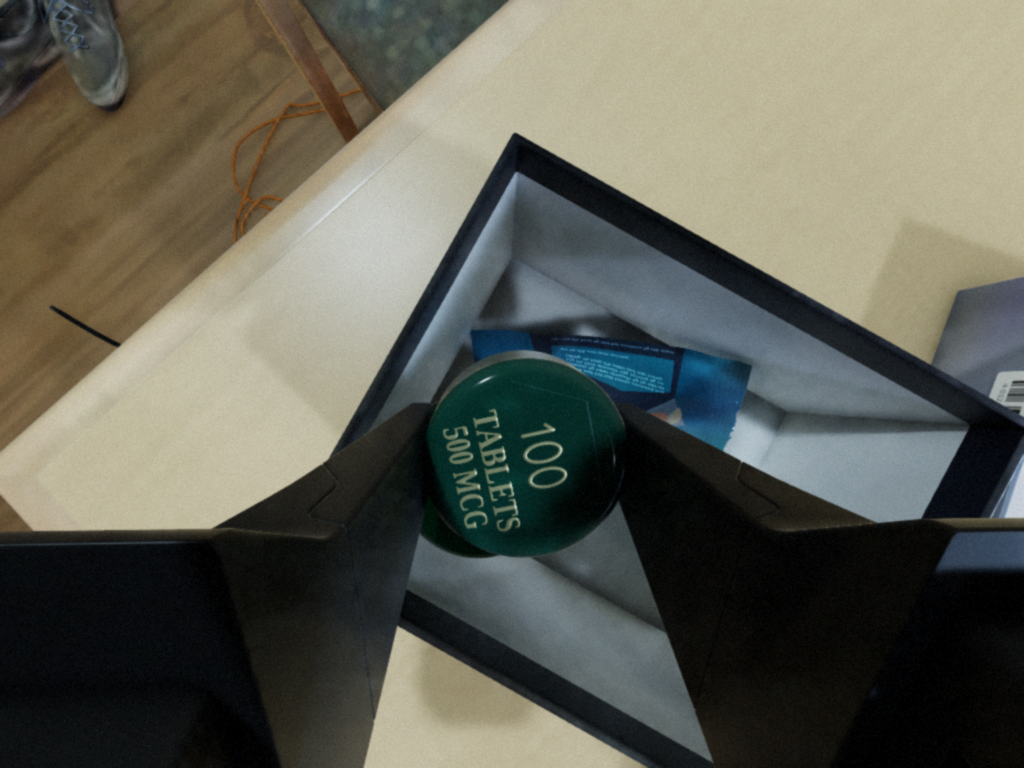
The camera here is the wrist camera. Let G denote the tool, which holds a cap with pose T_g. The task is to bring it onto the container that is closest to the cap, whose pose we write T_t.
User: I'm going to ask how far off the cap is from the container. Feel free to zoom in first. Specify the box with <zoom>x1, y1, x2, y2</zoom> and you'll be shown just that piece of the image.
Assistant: <zoom>310, 190, 710, 590</zoom>
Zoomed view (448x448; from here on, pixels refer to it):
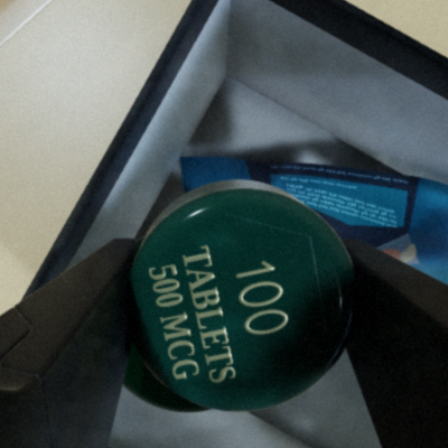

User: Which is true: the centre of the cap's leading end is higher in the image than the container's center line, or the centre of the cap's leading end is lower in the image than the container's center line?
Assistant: higher

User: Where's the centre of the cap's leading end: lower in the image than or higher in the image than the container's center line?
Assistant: higher

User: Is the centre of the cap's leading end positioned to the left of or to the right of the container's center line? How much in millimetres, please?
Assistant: right, 11.4 mm

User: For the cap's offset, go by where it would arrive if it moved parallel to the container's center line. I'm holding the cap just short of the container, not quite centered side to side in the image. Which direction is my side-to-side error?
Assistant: Rightward.

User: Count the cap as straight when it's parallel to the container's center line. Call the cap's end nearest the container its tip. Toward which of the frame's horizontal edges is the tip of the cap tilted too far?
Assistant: Toward the top edge

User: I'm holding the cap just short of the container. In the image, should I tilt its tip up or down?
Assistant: Down

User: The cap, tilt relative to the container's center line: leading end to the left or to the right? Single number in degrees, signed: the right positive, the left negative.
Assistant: -2

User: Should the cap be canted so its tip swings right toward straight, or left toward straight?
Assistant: Right
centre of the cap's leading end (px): x=235, y=277
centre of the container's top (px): x=182, y=338
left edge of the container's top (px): x=112, y=338
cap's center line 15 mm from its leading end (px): x=242, y=302
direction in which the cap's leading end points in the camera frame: [-0.06, -0.18, 0.98]

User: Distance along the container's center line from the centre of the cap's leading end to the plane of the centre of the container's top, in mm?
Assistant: Can't tell exactly when looking along the axis: probably 7 to 20 mm. A look from the side would help.
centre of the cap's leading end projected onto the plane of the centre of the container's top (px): x=233, y=271
